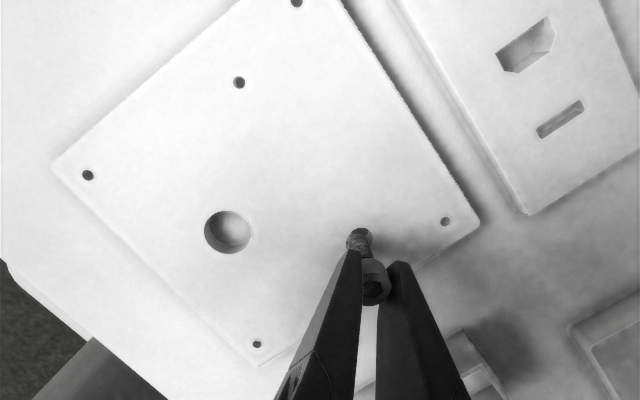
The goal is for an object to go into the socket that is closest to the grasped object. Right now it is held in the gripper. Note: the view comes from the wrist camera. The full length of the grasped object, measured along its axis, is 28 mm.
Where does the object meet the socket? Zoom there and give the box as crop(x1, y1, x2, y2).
crop(310, 190, 410, 290)
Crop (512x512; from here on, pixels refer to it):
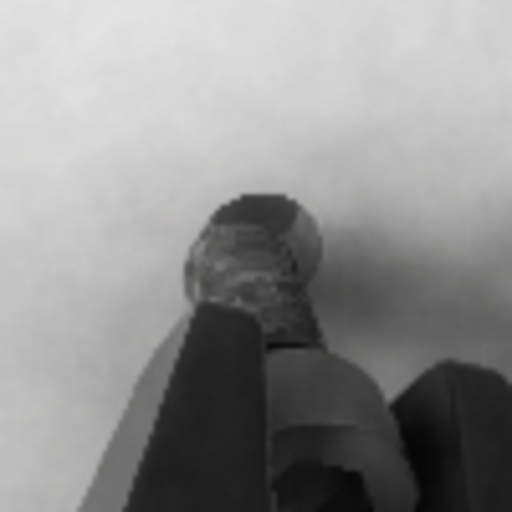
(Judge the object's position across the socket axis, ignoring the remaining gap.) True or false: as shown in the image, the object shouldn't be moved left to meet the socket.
True
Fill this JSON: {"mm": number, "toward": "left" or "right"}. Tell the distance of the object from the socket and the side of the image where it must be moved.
{"mm": 2.0, "toward": "right"}
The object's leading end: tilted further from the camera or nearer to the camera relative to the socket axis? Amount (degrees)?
Nearer, 5.2 degrees
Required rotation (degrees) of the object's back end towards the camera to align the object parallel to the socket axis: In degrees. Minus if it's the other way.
5.2
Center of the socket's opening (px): (260, 250)
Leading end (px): (237, 267)
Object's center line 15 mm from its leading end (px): (273, 384)
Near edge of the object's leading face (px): (222, 220)
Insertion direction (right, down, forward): [-0.04, -0.33, 0.94]
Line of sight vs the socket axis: 26.5 degrees
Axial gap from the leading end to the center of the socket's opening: 1.5 mm
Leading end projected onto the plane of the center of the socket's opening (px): (234, 258)
